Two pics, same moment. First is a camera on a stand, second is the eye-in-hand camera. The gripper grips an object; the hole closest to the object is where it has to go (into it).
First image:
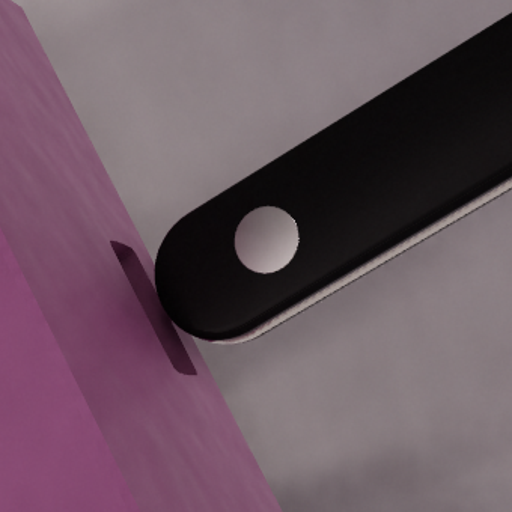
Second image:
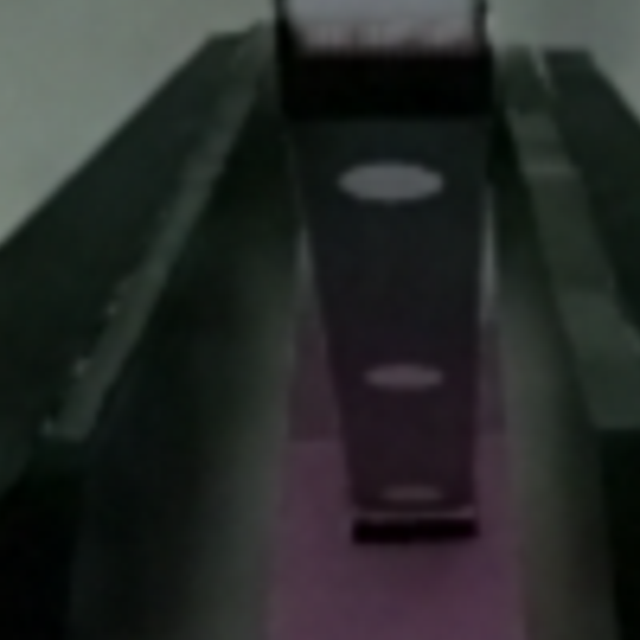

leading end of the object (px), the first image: [168, 308]
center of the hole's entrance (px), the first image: [153, 308]
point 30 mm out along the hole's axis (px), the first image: [428, 144]
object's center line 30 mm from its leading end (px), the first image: [439, 146]
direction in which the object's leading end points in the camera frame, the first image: [-0.81, 0.48, 0.34]
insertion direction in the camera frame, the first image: [-0.82, 0.49, 0.28]
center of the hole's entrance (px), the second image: [411, 510]
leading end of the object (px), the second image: [413, 492]
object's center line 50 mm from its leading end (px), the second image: [406, 370]
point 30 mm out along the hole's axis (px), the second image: [402, 428]
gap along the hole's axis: 0.8 mm
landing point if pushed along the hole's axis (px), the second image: [413, 494]
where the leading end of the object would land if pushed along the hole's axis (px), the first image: [161, 313]
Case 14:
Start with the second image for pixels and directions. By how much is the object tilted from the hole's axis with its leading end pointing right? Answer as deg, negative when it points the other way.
-1
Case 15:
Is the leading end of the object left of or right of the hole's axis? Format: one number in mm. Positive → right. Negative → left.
+0.5
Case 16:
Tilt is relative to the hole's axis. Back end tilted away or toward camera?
toward
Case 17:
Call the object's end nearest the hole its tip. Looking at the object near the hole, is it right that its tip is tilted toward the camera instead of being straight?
No
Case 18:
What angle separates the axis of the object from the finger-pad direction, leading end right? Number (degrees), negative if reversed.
-1
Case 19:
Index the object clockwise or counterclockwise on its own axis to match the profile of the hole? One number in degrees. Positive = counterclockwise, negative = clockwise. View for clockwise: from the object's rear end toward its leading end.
+2
